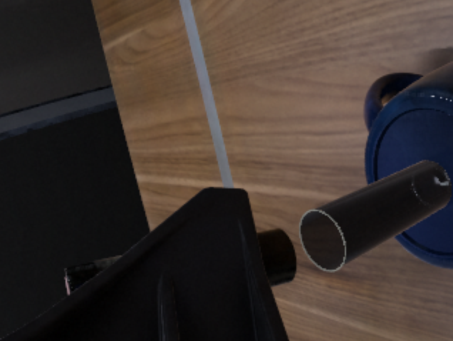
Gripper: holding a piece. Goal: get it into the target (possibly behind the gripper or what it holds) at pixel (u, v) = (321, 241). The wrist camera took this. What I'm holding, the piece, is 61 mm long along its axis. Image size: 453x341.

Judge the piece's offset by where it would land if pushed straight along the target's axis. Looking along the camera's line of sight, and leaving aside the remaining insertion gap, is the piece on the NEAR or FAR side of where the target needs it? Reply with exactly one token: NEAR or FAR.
FAR
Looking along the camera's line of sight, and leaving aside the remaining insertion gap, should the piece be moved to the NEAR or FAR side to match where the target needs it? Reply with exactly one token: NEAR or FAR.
NEAR
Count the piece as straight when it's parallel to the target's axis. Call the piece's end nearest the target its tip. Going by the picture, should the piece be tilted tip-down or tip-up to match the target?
tip-up
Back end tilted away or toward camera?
away
